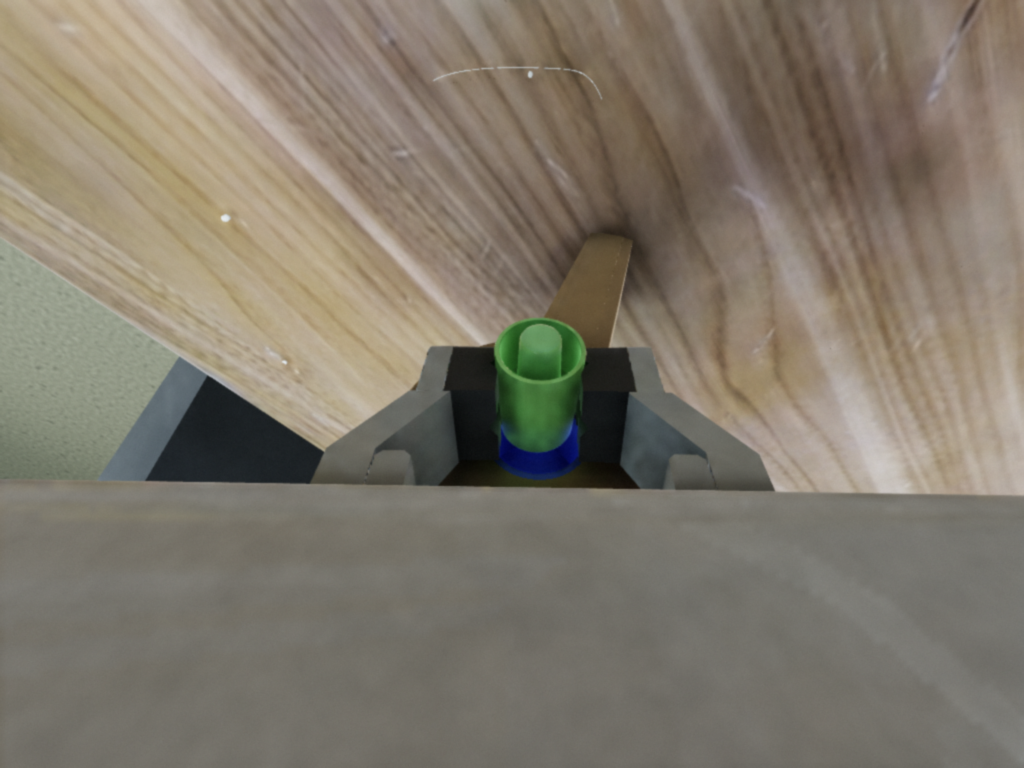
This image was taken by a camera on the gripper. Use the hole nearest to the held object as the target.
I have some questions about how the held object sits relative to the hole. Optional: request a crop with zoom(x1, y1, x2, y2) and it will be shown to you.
zoom(410, 300, 690, 580)
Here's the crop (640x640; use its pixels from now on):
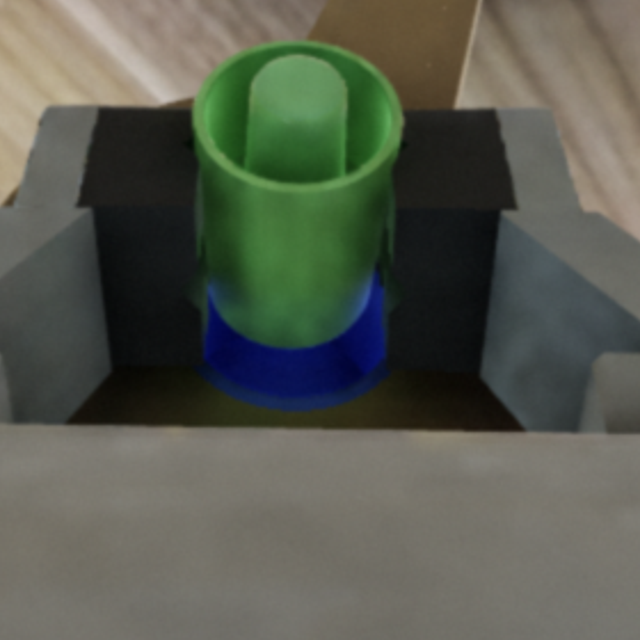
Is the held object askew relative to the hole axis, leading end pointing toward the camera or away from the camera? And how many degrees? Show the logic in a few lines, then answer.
Leading end at (288, 281)
20 mm back along its center line: (296, 143)
If it were straight, that would be at (301, 130)
The difference has a component of 13.0 px toward the camera
At about 8.07 px/mm, that's 13.0 / 8.07 = 1.6 mm
Its tail end leans asin(1.6 / 20) = 5° that way, so its leading end points away from the camera
Final answer: away, 5°
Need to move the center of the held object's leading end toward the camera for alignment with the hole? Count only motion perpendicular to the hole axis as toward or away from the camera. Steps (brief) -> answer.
Leading end at (288, 281), hole at (290, 310)
Gap along the axis ≈ 1.4 mm
Pushed straight in, it lands at (288, 290)
Its miss has a component of 19.6 px away from the camera
Scale that way ≈ 8.0 px/mm
Offset = 19.6 / 8.0 = 2.4 mm
Final answer: yes
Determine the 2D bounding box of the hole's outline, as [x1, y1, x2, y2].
[185, 232, 395, 397]
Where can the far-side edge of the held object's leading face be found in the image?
(294, 217)
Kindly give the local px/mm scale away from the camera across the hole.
8.1
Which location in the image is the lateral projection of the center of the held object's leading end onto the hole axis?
(291, 301)
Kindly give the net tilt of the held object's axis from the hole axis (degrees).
5°
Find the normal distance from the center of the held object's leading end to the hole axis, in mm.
2.5 mm
